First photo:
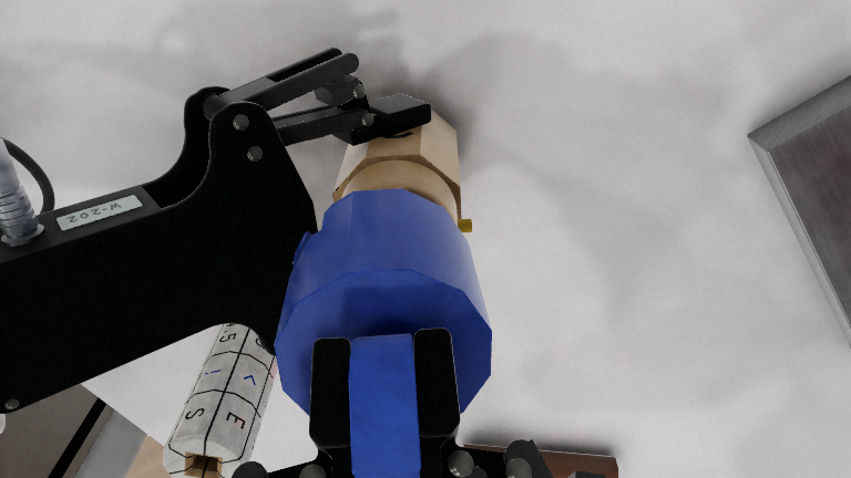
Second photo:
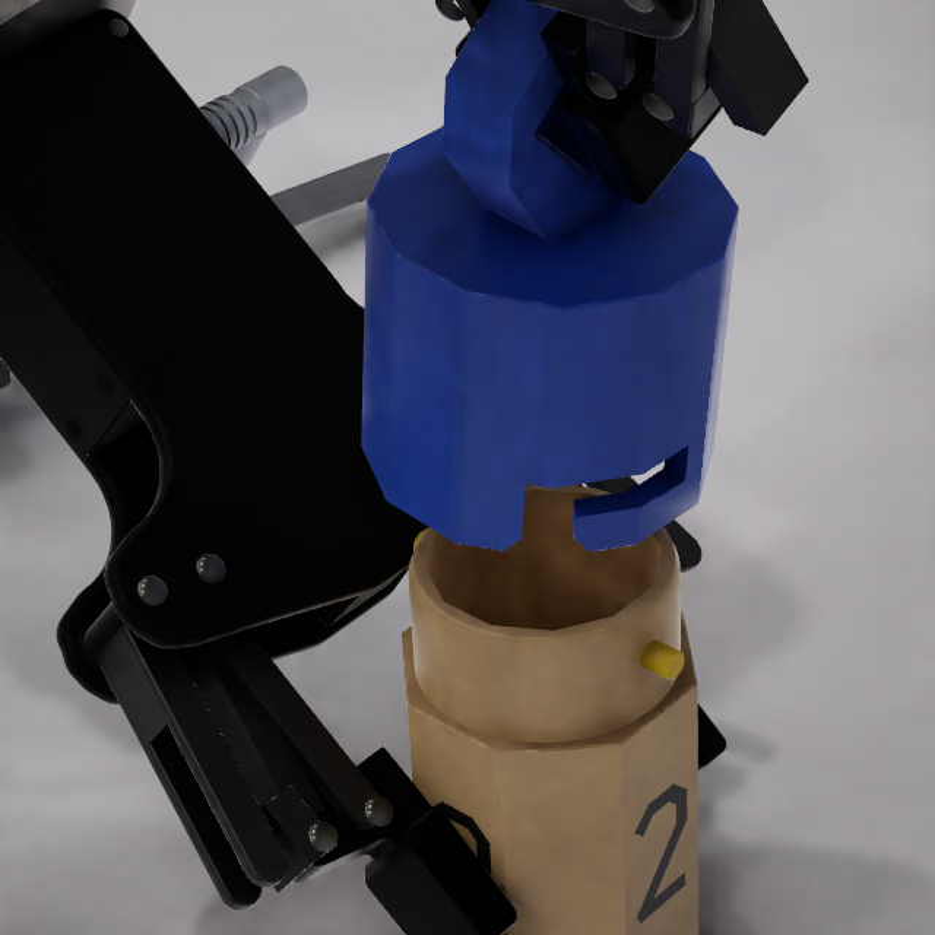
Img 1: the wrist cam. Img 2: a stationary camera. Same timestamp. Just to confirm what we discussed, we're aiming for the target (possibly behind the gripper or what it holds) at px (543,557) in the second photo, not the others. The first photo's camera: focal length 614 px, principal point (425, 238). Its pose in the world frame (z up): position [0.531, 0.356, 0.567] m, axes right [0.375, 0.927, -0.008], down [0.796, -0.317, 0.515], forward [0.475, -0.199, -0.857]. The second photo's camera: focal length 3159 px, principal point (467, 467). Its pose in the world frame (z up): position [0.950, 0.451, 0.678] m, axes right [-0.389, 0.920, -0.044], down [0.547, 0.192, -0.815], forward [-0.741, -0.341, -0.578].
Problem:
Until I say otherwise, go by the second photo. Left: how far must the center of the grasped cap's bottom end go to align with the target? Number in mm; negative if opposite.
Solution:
-0.3

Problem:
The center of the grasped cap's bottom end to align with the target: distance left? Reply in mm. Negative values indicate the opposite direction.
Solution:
-0.3

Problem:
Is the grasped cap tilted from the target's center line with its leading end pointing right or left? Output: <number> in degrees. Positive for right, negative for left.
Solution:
-5

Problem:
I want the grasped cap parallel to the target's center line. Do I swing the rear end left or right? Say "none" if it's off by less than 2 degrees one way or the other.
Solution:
Left

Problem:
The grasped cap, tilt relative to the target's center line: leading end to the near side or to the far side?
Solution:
Far side

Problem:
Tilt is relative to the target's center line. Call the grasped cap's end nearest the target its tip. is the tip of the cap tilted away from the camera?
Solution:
yes

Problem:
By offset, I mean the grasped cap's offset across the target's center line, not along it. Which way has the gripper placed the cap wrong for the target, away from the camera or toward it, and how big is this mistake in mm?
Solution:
Away from the camera, 3.1 mm.

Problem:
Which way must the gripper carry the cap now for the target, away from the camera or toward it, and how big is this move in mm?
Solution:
Toward the camera, 3.1 mm.
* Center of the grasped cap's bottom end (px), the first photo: (383, 266)
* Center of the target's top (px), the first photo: (395, 242)
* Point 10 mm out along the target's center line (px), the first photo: (393, 259)
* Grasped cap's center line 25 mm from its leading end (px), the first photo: (384, 319)
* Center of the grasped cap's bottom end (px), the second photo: (537, 449)
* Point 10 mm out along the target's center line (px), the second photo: (541, 500)
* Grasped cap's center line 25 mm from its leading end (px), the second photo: (547, 302)
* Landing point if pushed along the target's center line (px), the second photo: (541, 544)
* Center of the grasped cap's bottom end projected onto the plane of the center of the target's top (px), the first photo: (387, 236)
